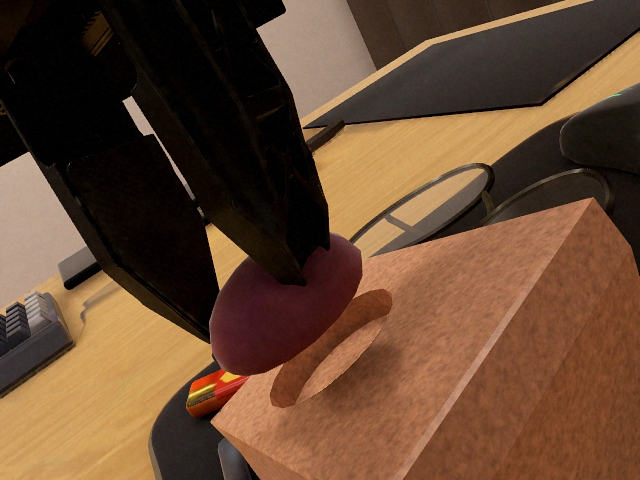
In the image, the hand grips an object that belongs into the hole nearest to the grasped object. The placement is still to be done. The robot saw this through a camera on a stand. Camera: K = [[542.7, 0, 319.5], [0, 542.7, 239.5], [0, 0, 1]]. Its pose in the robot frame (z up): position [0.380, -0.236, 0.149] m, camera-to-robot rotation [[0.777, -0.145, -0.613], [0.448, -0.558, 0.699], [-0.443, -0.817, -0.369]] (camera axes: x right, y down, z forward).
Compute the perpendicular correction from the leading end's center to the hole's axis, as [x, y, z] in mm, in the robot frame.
[-19.6, 17.0, -6.1]

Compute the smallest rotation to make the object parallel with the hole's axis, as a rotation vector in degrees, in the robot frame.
[-4, -7, -1]

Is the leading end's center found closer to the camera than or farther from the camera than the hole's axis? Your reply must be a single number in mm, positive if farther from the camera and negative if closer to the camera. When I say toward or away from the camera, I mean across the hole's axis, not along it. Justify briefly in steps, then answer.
Leading end at (295, 311), hole at (329, 344)
Gap along the axis ≈ 20.0 mm
Pushed straight in, it lands at (352, 373)
Its miss has a component of 36.8 px closer to the camera
Scale that way ≈ 1.38 px/mm
Offset = 36.8 / 1.38 = 26.7 mm
Answer: -26.7

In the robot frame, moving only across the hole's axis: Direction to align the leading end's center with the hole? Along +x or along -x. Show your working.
Move right ≈ 0.7 mm, along [0.59, 0.79, 0.18]
Move farther from the camera ≈ 26.7 mm, along [-0.75, 0.62, -0.23]
x: 0.7 × 0.59 + 26.7 × -0.75 = -19.6 mm
Answer: -x

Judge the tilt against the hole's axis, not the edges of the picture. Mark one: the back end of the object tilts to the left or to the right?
right

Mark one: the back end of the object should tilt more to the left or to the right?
left

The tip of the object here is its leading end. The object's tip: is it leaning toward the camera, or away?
away

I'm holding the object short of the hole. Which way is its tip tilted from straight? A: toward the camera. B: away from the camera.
B
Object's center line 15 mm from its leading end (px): (253, 263)
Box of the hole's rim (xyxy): [269, 289, 392, 407]
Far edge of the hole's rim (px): (314, 328)
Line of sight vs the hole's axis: 71 degrees
